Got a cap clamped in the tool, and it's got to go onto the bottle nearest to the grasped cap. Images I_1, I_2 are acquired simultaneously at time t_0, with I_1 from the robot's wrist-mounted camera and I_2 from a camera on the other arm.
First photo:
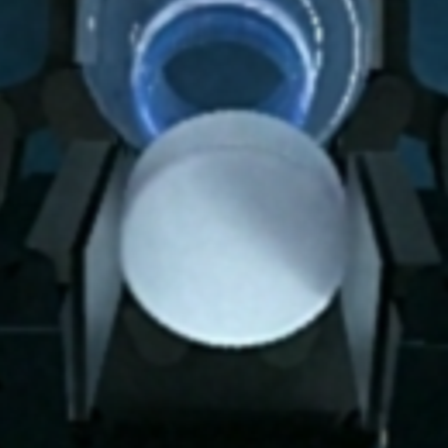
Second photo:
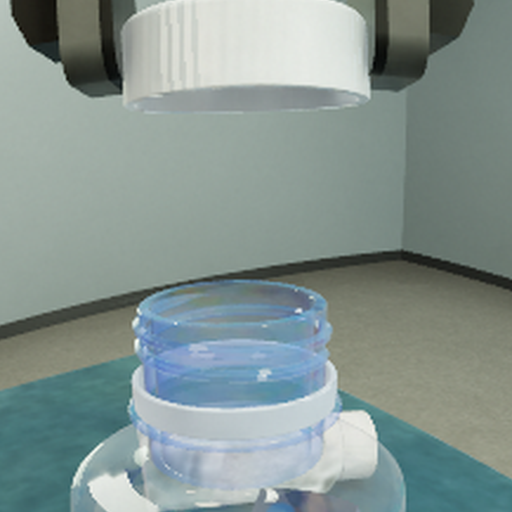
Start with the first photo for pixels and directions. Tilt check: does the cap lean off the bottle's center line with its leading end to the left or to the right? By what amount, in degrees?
1° right
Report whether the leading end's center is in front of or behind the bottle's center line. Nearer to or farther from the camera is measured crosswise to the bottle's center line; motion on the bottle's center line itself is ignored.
Behind
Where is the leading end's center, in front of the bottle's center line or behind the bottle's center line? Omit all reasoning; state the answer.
Behind
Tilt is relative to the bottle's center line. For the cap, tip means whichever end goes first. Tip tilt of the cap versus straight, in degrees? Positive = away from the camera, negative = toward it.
+4°
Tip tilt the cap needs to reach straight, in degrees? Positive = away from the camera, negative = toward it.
-4°
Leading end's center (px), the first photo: (234, 213)
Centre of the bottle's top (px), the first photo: (220, 109)
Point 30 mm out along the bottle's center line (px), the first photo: (214, 196)
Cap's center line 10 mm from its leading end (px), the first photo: (233, 244)
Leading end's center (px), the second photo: (246, 101)
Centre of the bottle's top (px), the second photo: (231, 300)
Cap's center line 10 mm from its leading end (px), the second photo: (243, 31)
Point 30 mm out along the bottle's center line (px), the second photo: (224, 96)
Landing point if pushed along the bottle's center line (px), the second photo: (252, 305)
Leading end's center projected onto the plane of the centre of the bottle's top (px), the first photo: (237, 127)
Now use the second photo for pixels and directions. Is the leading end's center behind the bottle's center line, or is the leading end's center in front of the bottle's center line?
In front
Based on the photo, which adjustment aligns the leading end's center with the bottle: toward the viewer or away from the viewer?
Away
